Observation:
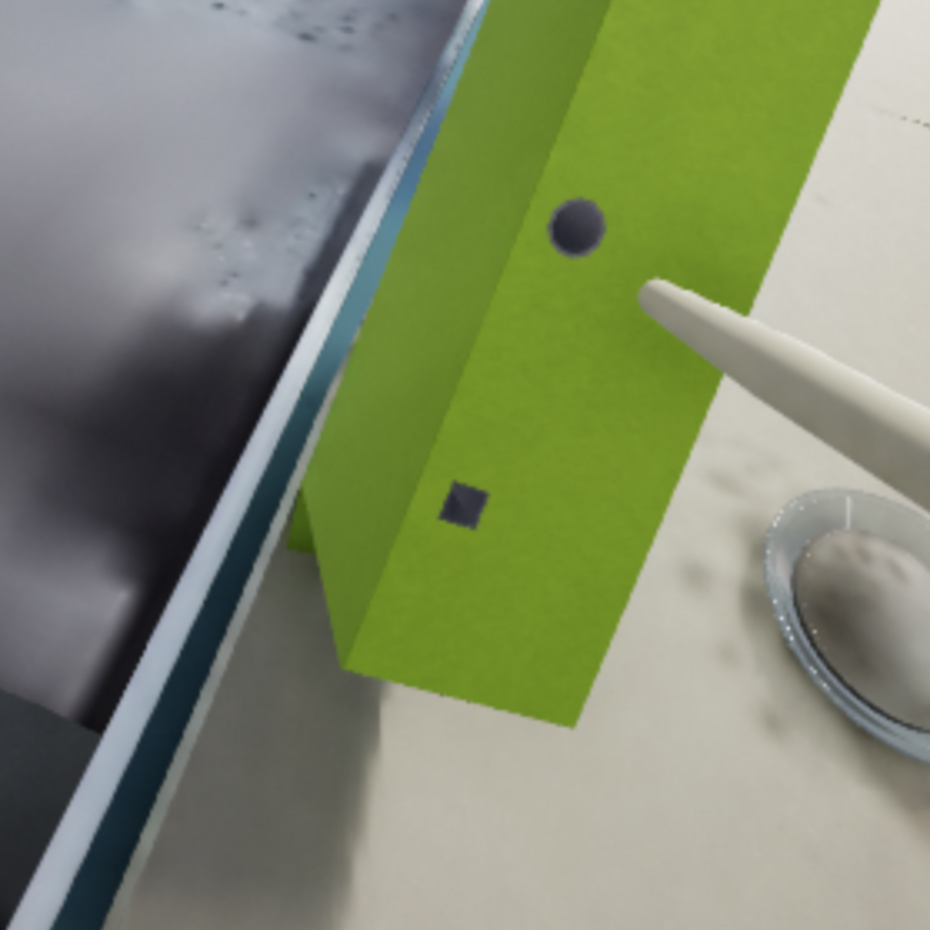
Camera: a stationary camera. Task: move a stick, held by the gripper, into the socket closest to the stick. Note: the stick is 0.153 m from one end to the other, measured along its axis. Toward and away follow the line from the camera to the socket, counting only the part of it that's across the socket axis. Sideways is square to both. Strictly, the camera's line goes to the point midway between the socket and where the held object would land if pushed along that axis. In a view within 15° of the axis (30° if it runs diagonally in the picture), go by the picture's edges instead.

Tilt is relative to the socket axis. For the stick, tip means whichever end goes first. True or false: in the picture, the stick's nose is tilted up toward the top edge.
True
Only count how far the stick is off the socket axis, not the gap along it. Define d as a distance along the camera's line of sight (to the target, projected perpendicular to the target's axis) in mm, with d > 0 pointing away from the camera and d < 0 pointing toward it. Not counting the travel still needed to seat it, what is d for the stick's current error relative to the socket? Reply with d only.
1.4
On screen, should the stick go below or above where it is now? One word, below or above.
above
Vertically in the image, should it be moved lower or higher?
Higher
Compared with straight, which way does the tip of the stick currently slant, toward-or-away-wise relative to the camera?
Toward the camera
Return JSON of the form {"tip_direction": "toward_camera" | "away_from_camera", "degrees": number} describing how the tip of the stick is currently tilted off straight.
{"tip_direction": "toward_camera", "degrees": 2}
